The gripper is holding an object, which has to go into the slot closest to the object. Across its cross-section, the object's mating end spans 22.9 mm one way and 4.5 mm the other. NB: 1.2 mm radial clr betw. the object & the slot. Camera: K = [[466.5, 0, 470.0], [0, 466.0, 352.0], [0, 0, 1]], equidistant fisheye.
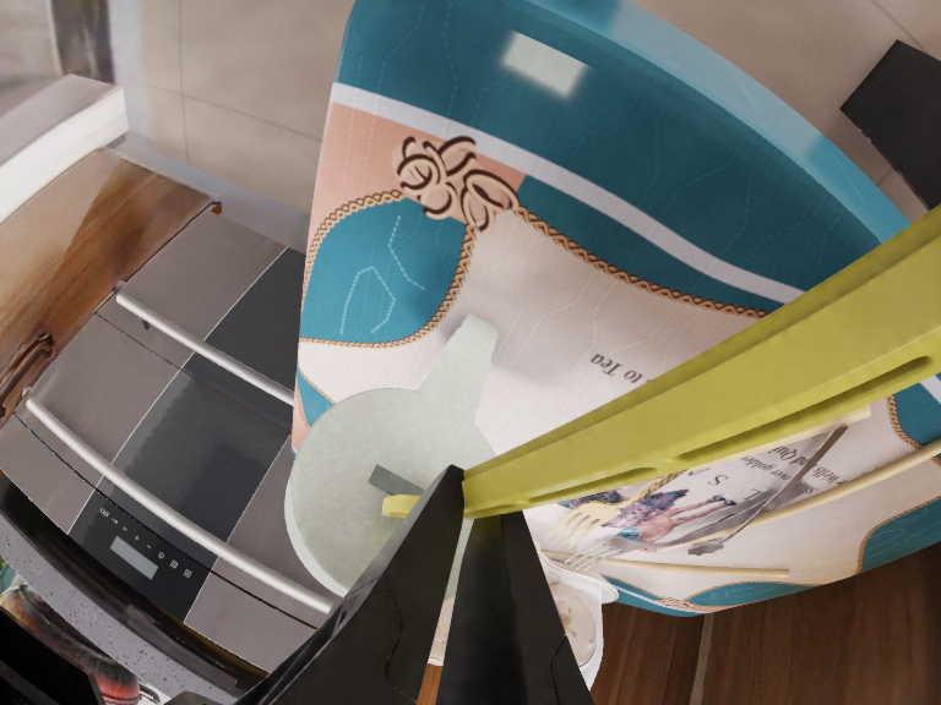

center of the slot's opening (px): [407, 492]
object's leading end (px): [414, 513]
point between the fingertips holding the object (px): [480, 483]
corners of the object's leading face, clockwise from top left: [382, 500], [446, 511], [444, 524], [380, 515]
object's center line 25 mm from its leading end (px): [440, 506]
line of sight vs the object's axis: 16.4°
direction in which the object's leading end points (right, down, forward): [-0.38, 0.39, 0.84]
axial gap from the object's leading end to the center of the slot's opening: 2 mm
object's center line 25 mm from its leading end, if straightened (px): [444, 496]
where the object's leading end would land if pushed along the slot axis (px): [411, 514]

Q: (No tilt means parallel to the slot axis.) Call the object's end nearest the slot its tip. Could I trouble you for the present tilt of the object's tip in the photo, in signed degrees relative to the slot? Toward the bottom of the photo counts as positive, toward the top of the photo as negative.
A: -6.4°

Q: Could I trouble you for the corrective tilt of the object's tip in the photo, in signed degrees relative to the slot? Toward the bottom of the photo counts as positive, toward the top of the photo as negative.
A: +6.4°

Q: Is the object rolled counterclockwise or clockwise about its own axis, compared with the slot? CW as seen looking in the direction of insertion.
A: counterclockwise

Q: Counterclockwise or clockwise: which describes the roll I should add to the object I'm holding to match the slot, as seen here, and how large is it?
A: Clockwise, 18.4°.

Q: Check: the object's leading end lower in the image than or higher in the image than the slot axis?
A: lower

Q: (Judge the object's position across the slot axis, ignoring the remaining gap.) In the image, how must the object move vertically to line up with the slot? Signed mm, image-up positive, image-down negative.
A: +7 mm

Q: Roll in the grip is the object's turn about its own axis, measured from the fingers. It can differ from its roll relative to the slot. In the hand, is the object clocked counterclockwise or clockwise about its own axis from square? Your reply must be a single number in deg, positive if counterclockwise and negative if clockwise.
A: +14.3

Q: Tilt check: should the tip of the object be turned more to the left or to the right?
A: left
